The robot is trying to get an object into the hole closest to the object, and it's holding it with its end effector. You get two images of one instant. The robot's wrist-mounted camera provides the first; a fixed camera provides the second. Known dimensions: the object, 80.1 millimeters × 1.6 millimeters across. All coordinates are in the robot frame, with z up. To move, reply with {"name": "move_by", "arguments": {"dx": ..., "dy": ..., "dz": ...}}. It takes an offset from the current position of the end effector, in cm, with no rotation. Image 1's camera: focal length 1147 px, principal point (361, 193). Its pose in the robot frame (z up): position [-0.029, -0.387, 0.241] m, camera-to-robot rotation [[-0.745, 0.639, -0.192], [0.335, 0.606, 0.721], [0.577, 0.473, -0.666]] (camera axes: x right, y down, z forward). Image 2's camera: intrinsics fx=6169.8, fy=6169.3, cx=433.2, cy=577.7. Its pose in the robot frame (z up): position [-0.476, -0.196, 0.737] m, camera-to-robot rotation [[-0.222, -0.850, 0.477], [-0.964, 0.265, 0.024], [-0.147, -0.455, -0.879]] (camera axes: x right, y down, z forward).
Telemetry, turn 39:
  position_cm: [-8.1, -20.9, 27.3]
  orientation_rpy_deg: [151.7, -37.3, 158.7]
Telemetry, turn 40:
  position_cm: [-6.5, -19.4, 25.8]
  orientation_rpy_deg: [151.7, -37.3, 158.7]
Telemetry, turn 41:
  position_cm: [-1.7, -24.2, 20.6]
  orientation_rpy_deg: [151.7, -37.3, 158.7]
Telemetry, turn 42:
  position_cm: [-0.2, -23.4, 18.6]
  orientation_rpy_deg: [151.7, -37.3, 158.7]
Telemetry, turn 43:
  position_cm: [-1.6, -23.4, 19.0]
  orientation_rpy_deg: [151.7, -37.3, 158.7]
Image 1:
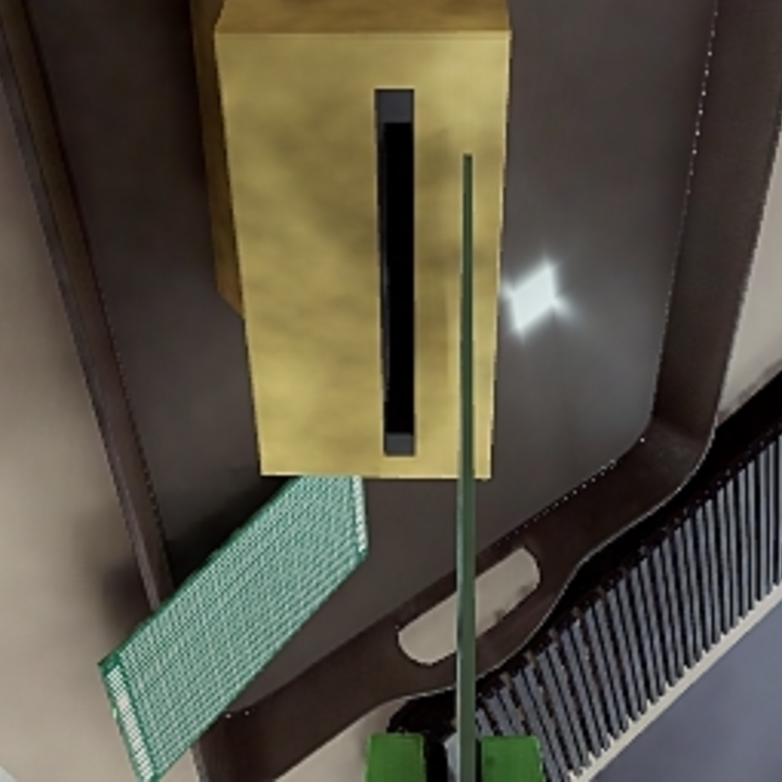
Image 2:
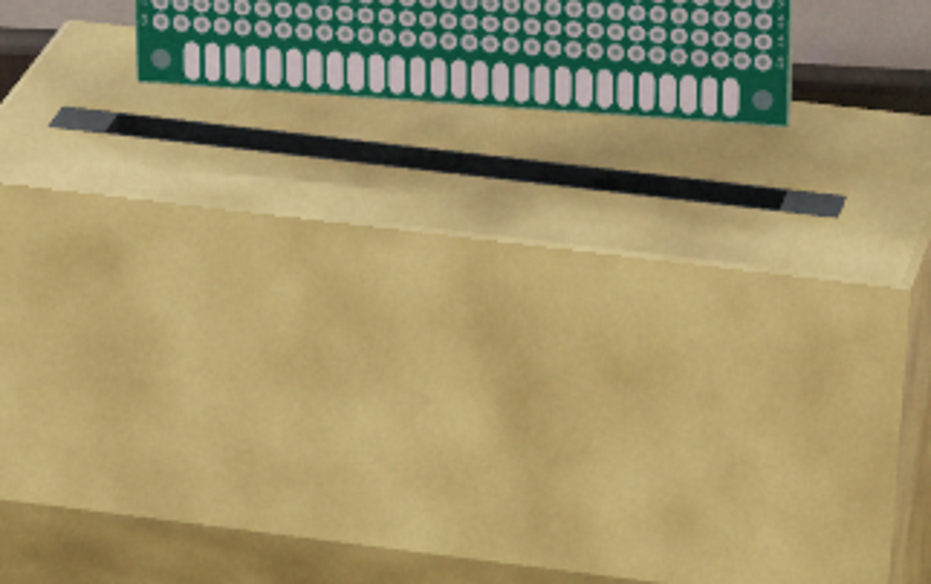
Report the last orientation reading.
[151.7, -37.3, 158.7]
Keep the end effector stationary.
{"name": "move_by", "arguments": {"dx": 0.0, "dy": 0.0, "dz": 0.0}}
